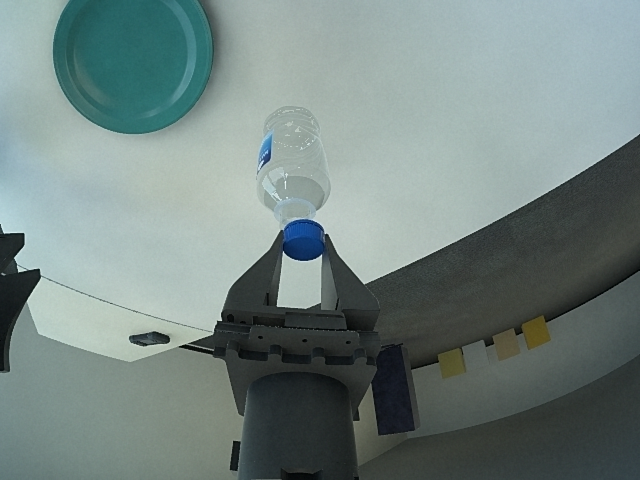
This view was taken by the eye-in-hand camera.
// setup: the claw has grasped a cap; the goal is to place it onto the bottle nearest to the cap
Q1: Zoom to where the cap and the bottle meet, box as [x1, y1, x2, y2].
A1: [250, 180, 350, 280]
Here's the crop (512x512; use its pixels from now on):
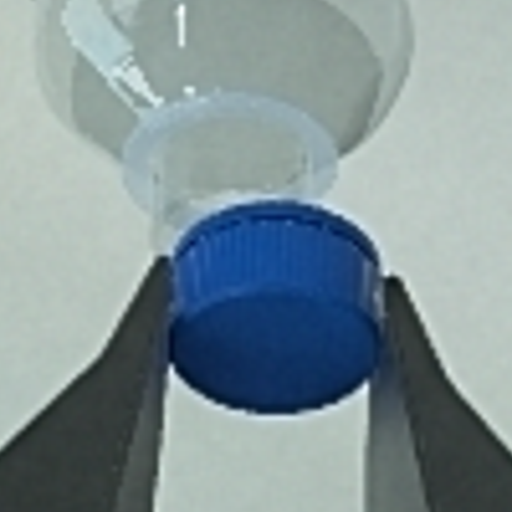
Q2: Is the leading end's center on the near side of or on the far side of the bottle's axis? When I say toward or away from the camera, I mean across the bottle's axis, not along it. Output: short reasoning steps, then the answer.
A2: Leading end at (275, 271), bottle at (233, 237)
Gap along the axis ≈ 4.3 mm
Pushed straight on, it lands at (273, 247)
Its miss has a component of 12.9 px to the far side
Scale that way ≈ 4.22 px/mm
Offset = 12.9 / 4.22 = 3.1 mm
Answer: Far side
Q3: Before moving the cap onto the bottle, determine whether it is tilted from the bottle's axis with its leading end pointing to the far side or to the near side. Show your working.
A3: Leading end at (275, 271)
10 mm back along its center line: (274, 327)
If it were straight, that would be at (280, 330)
The difference has a component of 3.2 px to the near side
At about 4.01 px/mm, that's 3.2 / 4.01 = 0.8 mm
Its back end leans asin(0.8 / 10) = 5° that way, so its leading end points to the far side
Answer: Far side
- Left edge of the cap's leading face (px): (169, 273)
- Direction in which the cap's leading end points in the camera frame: [-0.03, -0.78, 0.63]
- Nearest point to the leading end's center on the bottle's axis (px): (234, 261)
